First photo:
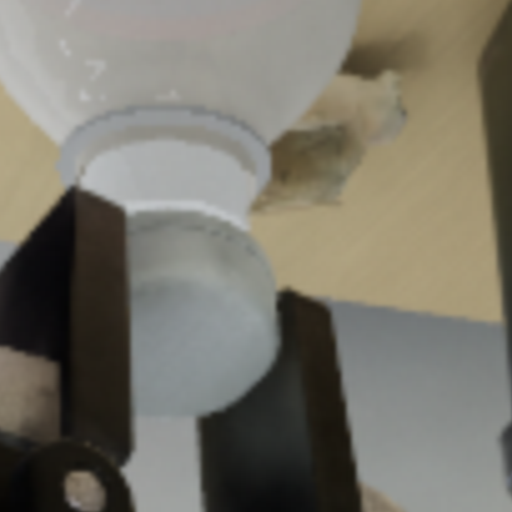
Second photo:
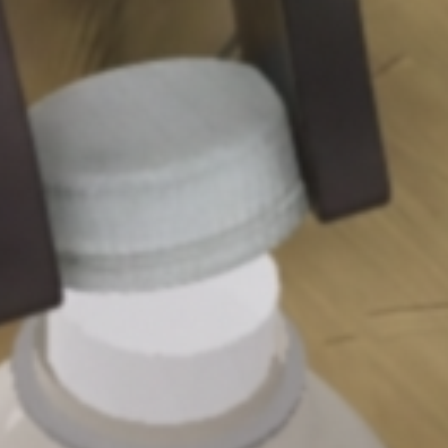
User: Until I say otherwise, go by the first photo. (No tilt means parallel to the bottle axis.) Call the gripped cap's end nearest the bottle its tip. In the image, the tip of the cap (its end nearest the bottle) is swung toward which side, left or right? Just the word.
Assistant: left

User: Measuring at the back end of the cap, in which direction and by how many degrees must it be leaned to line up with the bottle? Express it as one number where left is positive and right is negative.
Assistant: +2°

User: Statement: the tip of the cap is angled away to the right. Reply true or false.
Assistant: false

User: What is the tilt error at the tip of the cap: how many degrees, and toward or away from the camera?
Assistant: 19° away from the camera
